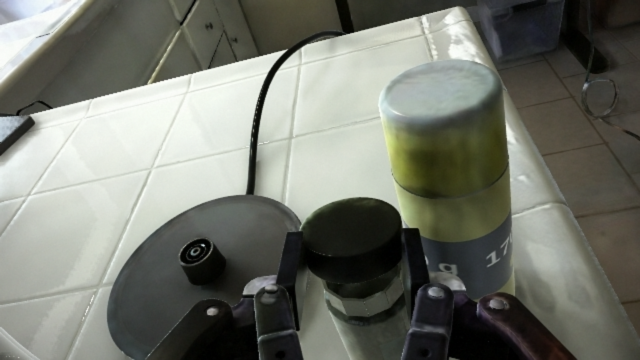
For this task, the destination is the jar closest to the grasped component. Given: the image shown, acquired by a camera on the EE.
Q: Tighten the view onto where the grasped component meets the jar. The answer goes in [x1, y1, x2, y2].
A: [270, 160, 430, 320]
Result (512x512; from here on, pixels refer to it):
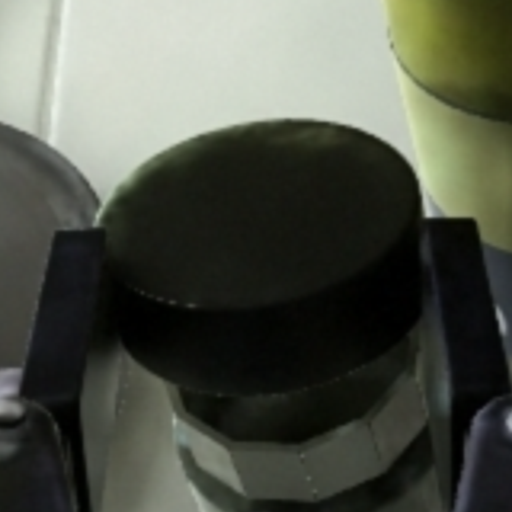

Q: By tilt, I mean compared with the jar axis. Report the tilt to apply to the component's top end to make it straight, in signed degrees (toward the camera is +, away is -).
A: +9°

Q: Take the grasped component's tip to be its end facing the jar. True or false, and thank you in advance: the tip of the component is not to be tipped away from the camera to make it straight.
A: False

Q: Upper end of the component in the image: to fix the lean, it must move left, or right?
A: left

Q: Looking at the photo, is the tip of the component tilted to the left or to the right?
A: To the left.

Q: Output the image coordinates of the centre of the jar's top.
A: [290, 341]

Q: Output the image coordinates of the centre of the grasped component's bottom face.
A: [271, 290]

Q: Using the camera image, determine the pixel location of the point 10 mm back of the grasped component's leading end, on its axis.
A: [258, 232]

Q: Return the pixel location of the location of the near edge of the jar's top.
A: [325, 446]

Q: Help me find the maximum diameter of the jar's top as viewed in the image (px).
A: 266 px

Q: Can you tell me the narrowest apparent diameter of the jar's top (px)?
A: 203 px

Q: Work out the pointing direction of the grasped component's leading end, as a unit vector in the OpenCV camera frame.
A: [0.21, 0.85, 0.47]

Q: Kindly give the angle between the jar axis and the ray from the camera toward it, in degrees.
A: 41°

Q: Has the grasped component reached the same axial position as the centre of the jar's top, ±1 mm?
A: No

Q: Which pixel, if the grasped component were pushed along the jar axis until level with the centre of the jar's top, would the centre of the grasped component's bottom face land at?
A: [292, 351]
